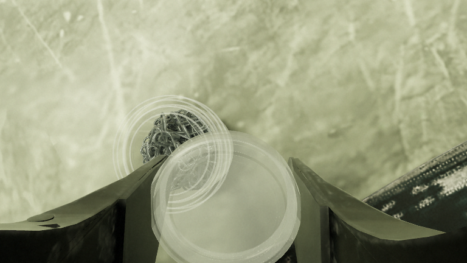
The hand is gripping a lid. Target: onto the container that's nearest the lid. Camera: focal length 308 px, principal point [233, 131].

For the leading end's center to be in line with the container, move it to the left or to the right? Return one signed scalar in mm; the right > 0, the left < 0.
-32
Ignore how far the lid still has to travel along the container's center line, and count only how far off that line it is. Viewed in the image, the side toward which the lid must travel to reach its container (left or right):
Left
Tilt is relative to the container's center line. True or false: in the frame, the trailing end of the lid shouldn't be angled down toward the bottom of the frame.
True
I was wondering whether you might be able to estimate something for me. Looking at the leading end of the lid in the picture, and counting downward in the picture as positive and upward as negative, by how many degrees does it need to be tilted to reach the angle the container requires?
+14°
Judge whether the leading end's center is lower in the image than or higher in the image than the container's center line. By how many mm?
Lower, 17 mm
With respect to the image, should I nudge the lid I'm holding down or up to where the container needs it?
up
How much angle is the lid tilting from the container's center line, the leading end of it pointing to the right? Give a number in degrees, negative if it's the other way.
-4
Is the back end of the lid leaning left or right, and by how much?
Right, 4°
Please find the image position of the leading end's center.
[225, 198]
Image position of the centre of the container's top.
[168, 154]
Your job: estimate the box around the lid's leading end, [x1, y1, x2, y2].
[156, 129, 296, 260]
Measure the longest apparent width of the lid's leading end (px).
141 px
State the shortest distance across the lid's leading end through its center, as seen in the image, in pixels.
130 px
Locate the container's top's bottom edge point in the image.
[168, 203]
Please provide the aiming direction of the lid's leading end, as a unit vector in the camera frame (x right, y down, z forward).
[0.04, -0.22, 0.97]
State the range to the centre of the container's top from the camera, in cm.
15.7 cm
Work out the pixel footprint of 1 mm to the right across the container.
1.9
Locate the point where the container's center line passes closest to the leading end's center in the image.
[152, 156]
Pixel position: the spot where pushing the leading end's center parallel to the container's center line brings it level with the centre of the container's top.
[232, 190]
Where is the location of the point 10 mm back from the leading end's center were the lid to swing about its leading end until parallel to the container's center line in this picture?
[222, 203]
